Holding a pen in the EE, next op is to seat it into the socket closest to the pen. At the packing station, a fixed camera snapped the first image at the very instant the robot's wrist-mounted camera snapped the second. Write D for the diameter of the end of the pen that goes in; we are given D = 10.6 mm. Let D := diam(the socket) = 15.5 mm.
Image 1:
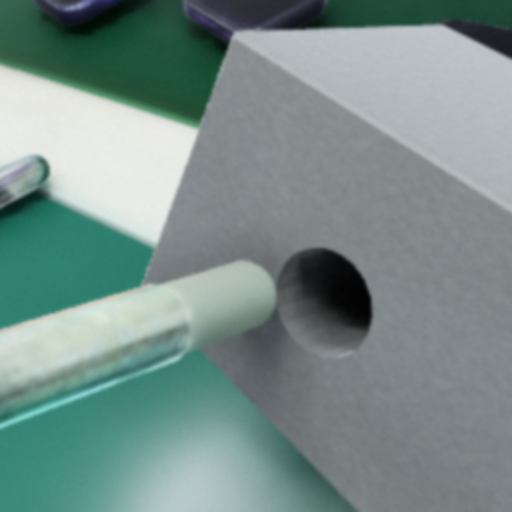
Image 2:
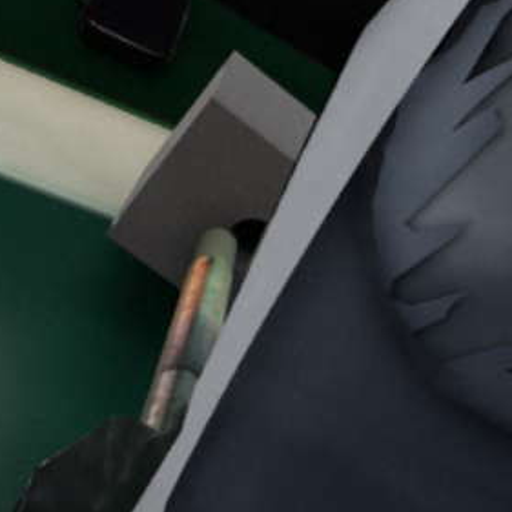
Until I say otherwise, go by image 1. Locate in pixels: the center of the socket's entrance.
[321, 303]
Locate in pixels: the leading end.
[253, 291]
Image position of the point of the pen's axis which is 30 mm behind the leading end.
[89, 347]
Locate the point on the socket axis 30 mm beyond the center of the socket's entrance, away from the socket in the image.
[158, 357]
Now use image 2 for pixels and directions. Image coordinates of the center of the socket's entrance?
[253, 246]
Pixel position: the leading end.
[218, 243]
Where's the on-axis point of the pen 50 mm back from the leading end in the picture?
[190, 349]
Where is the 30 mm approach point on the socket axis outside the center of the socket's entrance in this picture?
[243, 301]
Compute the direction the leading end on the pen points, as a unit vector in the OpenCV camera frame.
[0.14, -0.49, 0.86]
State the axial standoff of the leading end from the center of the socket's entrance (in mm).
3.6 mm
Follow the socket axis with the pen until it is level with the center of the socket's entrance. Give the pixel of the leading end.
[220, 237]
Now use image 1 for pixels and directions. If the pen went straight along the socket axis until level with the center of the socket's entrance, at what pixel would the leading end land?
[270, 286]
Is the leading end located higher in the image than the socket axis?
yes
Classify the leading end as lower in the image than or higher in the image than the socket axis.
higher
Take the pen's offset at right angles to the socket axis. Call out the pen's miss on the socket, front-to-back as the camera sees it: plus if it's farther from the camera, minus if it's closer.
+7.6 mm
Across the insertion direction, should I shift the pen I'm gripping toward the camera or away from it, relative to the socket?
I should shift it toward the camera.
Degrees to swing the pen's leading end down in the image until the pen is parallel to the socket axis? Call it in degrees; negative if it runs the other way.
+1
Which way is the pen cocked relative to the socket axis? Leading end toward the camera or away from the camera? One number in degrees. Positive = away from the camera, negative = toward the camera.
-1
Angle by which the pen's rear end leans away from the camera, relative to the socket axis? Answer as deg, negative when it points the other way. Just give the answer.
+1
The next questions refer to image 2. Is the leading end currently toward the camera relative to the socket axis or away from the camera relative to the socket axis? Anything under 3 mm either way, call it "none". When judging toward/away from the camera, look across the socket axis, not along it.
none
